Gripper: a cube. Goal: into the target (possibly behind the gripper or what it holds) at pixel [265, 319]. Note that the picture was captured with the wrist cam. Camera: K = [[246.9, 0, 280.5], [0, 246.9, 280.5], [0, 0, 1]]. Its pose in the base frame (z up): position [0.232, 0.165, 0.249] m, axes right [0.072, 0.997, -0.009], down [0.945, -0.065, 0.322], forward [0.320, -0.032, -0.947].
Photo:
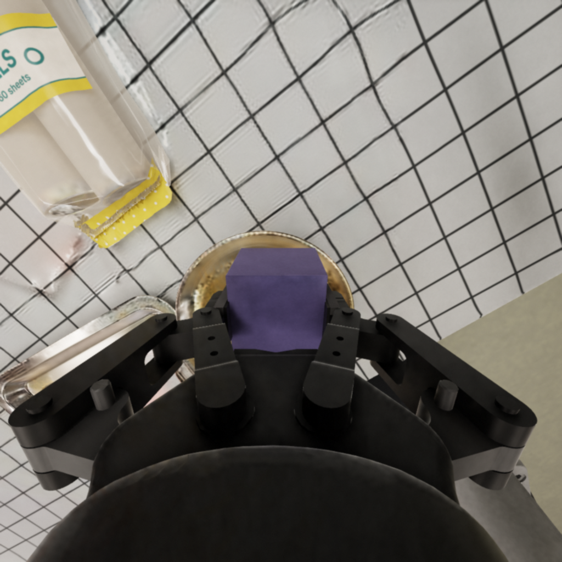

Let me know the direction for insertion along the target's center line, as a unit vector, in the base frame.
[0.00, 0.00, -1.00]
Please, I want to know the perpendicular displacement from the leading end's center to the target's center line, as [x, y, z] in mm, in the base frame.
[33.7, -12.6, 0.0]
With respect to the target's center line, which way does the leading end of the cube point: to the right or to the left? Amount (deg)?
1° left
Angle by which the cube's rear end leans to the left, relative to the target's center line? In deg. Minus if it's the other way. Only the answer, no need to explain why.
-1
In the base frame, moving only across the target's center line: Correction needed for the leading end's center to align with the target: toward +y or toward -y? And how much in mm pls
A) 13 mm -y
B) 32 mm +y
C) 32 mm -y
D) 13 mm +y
A
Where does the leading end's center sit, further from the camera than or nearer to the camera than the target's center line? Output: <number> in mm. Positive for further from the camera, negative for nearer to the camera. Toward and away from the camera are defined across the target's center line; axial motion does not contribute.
-35
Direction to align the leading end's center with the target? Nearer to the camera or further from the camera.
further
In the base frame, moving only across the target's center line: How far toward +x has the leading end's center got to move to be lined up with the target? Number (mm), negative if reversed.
34
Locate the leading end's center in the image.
[278, 281]
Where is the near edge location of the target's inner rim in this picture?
[274, 235]
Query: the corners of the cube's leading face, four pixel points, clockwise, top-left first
[240, 247], [315, 247], [311, 311], [244, 311]
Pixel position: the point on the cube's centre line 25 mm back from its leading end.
[277, 297]
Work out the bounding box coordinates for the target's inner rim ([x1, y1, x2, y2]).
[181, 237, 350, 385]
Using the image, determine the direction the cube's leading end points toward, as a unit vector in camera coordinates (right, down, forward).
[0.00, -0.39, 0.92]
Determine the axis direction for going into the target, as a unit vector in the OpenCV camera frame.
[0.01, -0.32, 0.95]
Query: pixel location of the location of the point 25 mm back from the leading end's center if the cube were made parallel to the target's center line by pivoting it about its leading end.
[277, 294]
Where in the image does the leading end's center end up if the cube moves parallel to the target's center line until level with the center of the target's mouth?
[278, 278]
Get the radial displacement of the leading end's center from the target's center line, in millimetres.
36
